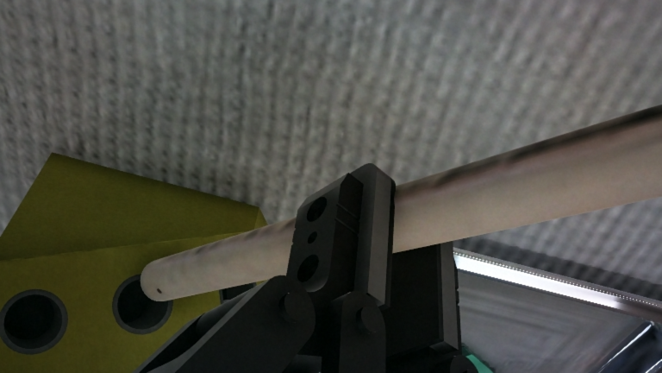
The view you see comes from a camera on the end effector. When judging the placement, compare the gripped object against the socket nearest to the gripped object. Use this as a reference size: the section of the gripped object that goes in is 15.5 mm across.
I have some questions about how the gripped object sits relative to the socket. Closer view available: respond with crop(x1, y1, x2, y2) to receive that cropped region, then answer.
crop(70, 193, 250, 373)
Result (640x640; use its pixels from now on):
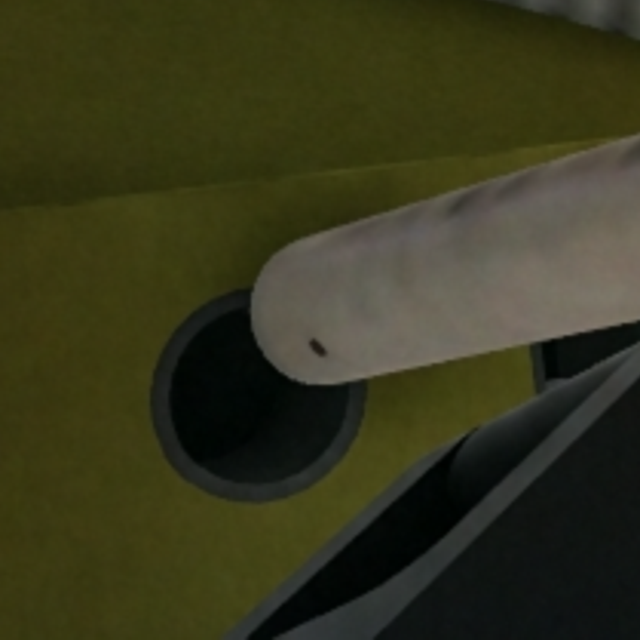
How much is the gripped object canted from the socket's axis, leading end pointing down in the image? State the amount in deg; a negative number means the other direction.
7
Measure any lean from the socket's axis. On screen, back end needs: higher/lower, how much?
Lower, 7°
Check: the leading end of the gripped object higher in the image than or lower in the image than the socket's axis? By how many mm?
Higher, 8.5 mm
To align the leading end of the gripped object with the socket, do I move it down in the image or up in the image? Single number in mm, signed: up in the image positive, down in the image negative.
-8.5
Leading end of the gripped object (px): [310, 313]
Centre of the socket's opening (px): [260, 394]
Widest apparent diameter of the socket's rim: 186 px
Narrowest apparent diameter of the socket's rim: 173 px
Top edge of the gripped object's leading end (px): [308, 242]
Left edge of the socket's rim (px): [167, 396]
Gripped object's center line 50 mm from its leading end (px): [570, 245]
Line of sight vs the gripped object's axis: 28°
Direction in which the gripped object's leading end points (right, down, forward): [-0.66, 0.23, 0.72]
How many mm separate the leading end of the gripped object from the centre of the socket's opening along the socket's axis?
Unclear from nearly end-on: probably 0 to 21 mm. A look from the side would help.
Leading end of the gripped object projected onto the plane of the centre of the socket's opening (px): [301, 312]
